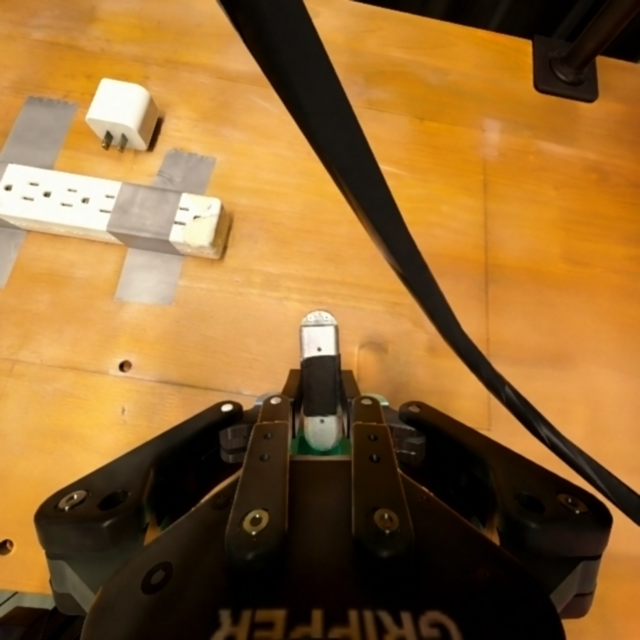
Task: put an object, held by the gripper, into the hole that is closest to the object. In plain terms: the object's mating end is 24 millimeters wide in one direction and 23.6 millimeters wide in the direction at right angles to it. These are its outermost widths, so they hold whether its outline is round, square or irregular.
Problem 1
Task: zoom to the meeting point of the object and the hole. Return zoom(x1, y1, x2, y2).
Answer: zoom(220, 250, 440, 470)
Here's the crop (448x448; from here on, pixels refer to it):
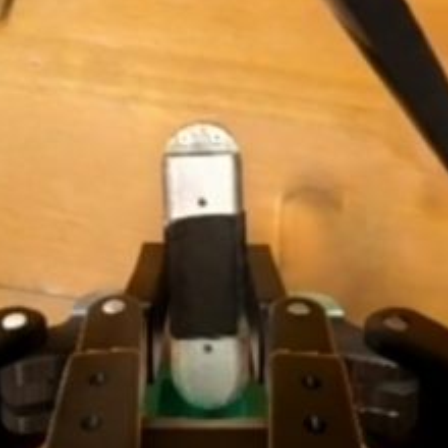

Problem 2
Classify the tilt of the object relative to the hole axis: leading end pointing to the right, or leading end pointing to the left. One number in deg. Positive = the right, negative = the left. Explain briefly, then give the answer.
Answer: Leading end at (211, 389)
50 mm back along its center line: (205, 241)
If it were straight, that would be at (241, 260)
The difference has a component of 40.0 px to the left
At about 3.31 px/mm, that's 40.0 / 3.31 = 12.1 mm
Its rear end leans asin(12.1 / 50) = 14° that way, so its leading end points to the right
=> 14

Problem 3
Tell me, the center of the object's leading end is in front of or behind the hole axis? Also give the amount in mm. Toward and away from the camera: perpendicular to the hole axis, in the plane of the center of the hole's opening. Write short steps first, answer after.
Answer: Leading end at (211, 389), hole at (202, 420)
Gap along the axis ≈ 3.7 mm
Pushed straight in, it lands at (209, 397)
Its miss has a component of 23.6 px away from the viewer
Scale that way ≈ 2.55 px/mm
Offset = 23.6 / 2.55 = 9.3 mm
=> 9.3 mm behind

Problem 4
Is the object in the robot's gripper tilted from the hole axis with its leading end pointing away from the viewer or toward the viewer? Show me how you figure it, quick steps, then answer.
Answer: If it were straight, the object would be seen about 45° from end-on
It's seen about 56° from end-on
Its rear end leans 56 - 45 = 11° away from the viewer, so its leading end points toward the viewer
=> toward
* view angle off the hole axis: 42°
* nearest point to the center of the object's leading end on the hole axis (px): (204, 411)
